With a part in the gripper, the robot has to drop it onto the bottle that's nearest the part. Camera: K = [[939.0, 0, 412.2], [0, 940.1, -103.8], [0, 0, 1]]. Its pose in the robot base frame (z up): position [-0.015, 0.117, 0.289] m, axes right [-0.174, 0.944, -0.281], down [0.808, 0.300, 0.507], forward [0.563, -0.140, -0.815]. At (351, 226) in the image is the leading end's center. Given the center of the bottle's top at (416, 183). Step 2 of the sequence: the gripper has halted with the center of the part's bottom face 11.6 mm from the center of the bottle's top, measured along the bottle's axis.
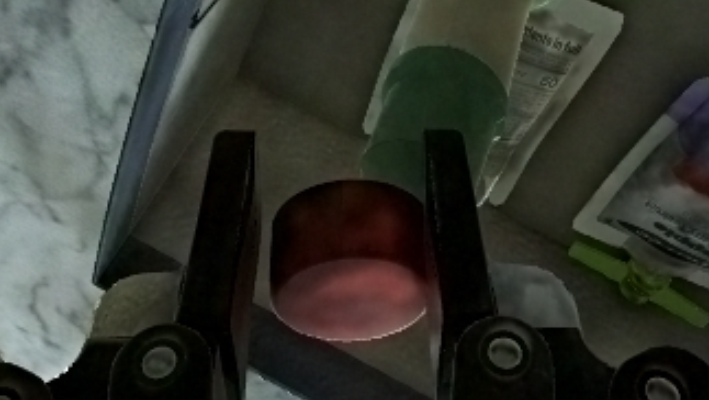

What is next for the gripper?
Swing the part's tail end 21 deg left, pivoting on its leading end. Shift the part 7.6 mm right and 2.2 mm toward the camera. Then slide it straight on.
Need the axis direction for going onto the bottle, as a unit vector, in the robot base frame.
[0.00, 0.00, -1.00]
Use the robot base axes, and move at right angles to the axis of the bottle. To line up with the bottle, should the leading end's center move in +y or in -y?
+y
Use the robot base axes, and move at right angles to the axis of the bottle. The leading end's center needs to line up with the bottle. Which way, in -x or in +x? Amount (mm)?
1.6 mm -x
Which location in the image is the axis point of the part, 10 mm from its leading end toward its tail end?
(352, 281)
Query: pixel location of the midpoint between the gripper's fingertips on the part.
(340, 166)
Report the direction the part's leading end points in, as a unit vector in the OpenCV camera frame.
[-0.07, -0.59, 0.80]
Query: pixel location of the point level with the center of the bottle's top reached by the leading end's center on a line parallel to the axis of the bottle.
(373, 174)
